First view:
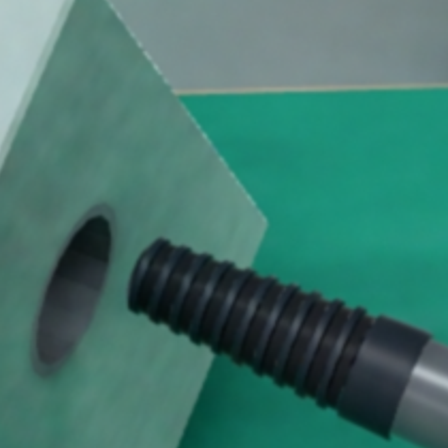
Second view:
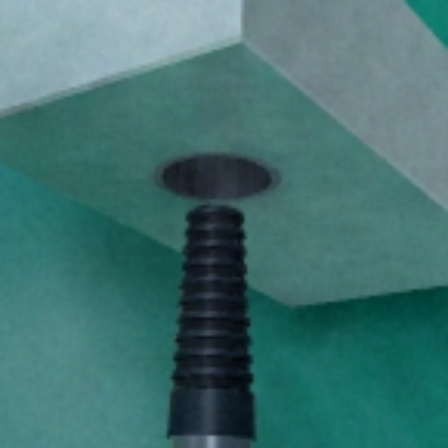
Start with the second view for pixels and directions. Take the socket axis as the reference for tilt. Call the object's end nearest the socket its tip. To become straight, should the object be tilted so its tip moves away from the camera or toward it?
It should be tilted so its tip moves away from the camera.

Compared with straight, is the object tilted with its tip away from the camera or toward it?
It's tilted with its tip toward the camera.

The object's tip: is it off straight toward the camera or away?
Toward, by 4°.

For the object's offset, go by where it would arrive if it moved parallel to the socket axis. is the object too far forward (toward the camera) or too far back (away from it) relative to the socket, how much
too far forward, 6.8 mm
